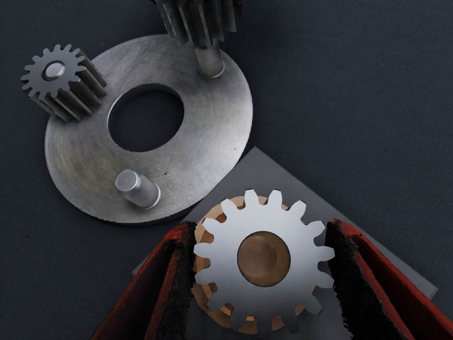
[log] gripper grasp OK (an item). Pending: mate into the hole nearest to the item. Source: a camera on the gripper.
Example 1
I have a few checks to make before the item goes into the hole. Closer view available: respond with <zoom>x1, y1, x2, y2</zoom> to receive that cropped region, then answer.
<zoom>160, 80, 420, 340</zoom>
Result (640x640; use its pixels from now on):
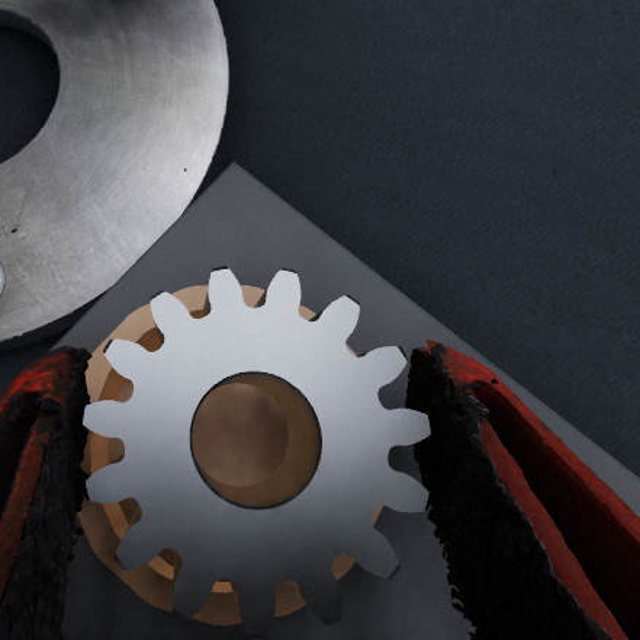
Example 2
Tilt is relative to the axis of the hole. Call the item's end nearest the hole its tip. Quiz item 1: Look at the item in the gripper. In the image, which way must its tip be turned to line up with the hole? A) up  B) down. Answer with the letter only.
B
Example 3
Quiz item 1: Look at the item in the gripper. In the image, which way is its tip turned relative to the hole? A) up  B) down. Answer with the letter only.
A
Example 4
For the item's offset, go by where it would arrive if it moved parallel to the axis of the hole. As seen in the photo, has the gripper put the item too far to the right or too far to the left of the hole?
It has put it too far to the right.
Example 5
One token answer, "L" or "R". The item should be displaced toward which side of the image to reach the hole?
L
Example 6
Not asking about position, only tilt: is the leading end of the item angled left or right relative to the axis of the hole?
left
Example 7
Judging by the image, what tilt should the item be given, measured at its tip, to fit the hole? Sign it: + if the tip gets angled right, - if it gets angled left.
6.3°
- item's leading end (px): x=238, y=433
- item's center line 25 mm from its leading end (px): x=255, y=438
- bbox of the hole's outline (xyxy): [90, 309, 358, 590]
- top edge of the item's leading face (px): x=234, y=296
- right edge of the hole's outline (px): x=360, y=438
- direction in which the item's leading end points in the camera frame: [0.02, 0.27, 0.96]
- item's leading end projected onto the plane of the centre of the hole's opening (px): x=241, y=441
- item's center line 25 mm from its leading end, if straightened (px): x=231, y=416
